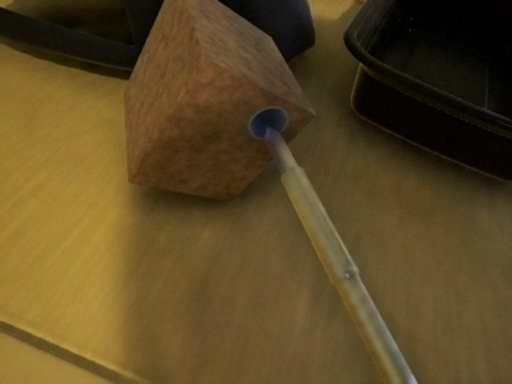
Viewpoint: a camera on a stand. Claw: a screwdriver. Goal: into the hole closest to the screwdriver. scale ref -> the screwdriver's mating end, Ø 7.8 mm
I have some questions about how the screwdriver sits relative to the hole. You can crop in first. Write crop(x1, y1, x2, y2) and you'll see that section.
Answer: crop(190, 80, 320, 210)
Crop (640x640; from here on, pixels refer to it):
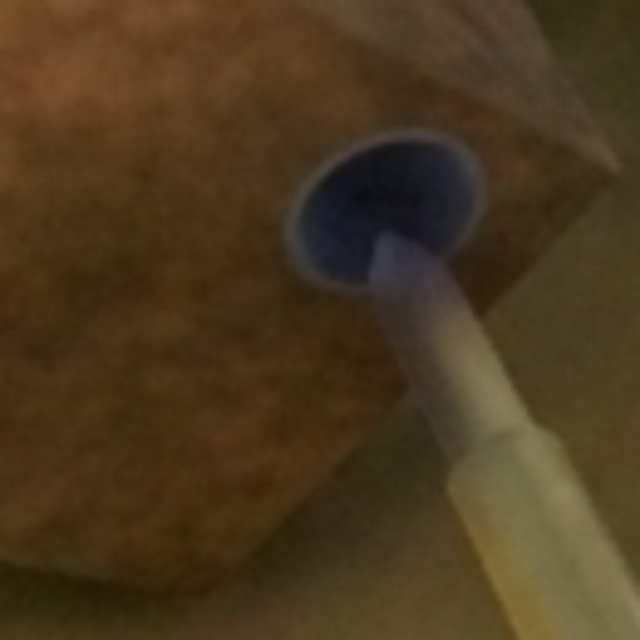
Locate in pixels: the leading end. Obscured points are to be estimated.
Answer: (384, 237)
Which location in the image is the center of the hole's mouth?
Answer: (387, 215)
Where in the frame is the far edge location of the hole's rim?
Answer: (411, 273)
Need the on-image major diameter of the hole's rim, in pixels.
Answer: 188 px
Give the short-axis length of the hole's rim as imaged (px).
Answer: 131 px
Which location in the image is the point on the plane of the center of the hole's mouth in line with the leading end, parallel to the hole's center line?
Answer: (383, 237)
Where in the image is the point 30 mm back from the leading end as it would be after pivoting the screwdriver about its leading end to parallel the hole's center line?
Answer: (526, 568)
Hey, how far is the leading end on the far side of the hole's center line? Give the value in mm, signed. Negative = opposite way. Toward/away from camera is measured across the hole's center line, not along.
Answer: 1.9
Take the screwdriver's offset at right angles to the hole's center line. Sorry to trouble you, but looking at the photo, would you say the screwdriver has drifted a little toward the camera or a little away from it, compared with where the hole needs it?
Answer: away
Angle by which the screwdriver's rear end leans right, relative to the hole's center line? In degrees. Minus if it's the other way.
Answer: 3.2
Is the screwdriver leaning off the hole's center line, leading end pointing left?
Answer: yes
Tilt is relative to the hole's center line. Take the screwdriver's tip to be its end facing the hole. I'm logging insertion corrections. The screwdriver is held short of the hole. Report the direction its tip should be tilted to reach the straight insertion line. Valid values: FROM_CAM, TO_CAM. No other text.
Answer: FROM_CAM
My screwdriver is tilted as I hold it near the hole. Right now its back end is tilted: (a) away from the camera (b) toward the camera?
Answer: a
